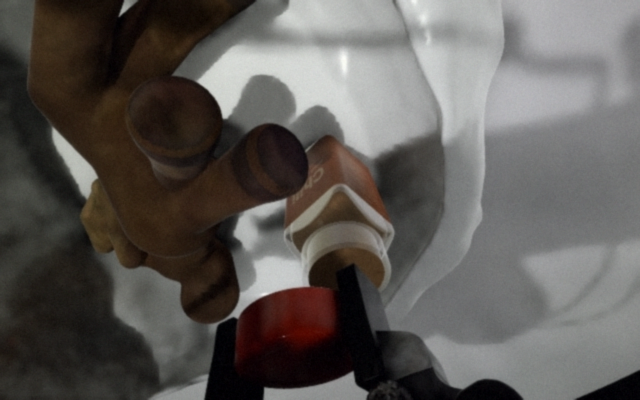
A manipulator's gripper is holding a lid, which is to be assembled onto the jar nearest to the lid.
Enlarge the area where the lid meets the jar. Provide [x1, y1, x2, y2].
[140, 60, 480, 400]
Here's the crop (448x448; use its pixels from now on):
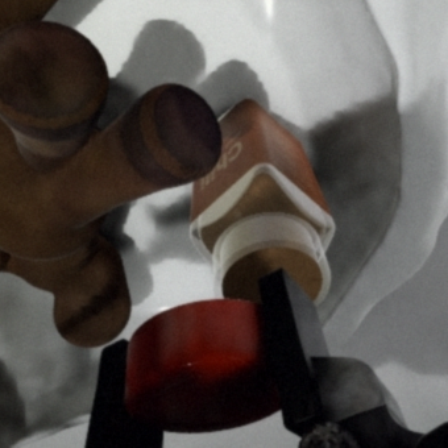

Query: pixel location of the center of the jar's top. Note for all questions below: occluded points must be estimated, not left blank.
(272, 286)

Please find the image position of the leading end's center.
(210, 344)

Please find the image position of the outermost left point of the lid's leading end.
(128, 355)

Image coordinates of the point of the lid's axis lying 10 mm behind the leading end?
(213, 381)

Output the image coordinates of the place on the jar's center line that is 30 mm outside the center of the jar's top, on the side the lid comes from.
(286, 372)

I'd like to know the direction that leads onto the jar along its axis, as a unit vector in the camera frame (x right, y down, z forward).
[-0.05, -0.53, 0.85]

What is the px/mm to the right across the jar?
3.1

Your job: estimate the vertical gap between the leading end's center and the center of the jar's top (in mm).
21.0

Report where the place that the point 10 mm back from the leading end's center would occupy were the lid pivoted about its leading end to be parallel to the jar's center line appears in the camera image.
(209, 378)

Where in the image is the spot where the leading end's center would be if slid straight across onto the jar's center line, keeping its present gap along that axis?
(281, 342)

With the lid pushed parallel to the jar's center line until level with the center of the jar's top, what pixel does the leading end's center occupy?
(210, 287)

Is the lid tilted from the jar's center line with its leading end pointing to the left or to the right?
left

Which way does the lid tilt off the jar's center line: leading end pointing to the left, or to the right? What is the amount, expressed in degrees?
4 degrees left

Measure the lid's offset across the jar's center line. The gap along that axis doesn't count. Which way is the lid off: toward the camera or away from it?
Toward the camera, 1.8 mm.

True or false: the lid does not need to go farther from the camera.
False

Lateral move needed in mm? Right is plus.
19.7 mm

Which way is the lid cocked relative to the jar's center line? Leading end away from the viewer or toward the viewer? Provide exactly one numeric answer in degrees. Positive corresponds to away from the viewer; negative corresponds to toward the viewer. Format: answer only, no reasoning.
-10

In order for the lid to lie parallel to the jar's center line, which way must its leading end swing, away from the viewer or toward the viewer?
away
